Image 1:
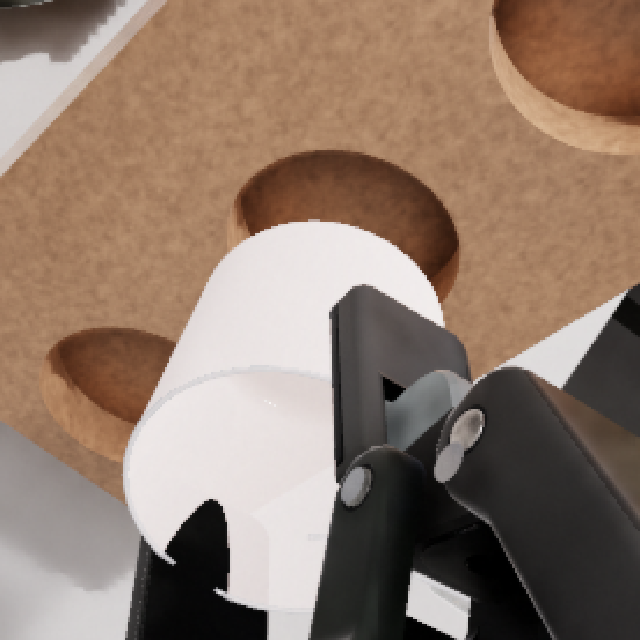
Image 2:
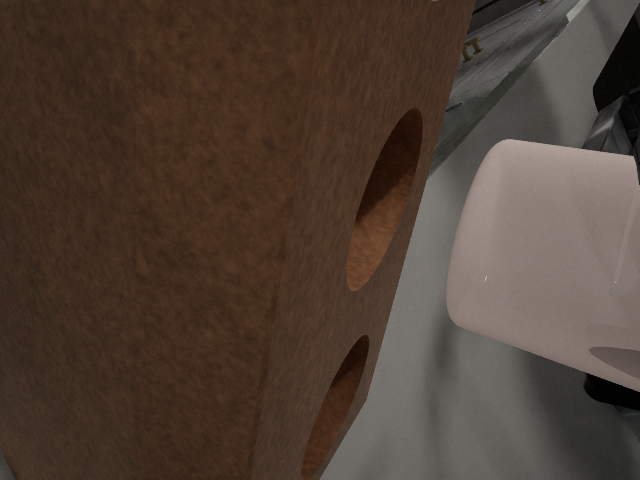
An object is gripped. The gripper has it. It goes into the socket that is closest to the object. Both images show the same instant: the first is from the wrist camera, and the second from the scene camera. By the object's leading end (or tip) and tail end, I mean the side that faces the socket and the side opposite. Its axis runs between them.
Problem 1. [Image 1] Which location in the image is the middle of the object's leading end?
(323, 321)

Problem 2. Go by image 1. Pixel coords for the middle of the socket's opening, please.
(341, 249)

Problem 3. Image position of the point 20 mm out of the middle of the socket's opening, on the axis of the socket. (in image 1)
(325, 315)

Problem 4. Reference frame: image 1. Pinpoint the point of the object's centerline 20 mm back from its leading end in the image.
(308, 386)

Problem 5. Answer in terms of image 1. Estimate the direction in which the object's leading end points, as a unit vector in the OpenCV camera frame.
[0.12, -0.53, 0.84]

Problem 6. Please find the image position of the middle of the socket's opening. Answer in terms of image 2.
(387, 202)

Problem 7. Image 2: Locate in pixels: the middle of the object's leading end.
(474, 231)

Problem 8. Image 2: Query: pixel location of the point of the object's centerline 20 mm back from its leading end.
(565, 254)

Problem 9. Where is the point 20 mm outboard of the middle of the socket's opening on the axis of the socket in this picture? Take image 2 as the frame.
(466, 229)

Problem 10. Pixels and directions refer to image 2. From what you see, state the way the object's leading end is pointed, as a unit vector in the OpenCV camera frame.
[-0.87, -0.25, 0.42]

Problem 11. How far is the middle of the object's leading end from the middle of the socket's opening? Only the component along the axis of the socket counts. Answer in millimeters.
22.0 mm

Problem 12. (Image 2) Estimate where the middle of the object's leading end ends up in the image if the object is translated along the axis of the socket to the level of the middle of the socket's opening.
(387, 201)

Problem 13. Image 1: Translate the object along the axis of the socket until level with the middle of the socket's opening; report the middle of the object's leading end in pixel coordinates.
(341, 248)

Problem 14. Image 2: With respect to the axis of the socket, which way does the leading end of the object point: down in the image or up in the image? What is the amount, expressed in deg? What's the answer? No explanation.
5° down

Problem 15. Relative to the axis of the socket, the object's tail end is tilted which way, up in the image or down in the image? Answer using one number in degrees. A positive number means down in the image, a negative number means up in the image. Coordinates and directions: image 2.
-5

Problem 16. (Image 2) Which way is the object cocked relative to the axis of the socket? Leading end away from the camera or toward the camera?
Away

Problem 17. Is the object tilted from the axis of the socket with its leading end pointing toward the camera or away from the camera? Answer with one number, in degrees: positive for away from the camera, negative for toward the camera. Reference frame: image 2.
7

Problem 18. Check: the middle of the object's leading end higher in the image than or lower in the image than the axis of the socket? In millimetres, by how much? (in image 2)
0.1 mm higher

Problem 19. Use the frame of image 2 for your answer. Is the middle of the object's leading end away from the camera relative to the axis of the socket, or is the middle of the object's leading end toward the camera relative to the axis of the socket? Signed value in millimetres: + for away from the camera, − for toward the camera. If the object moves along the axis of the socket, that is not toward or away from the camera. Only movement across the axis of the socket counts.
-0.4
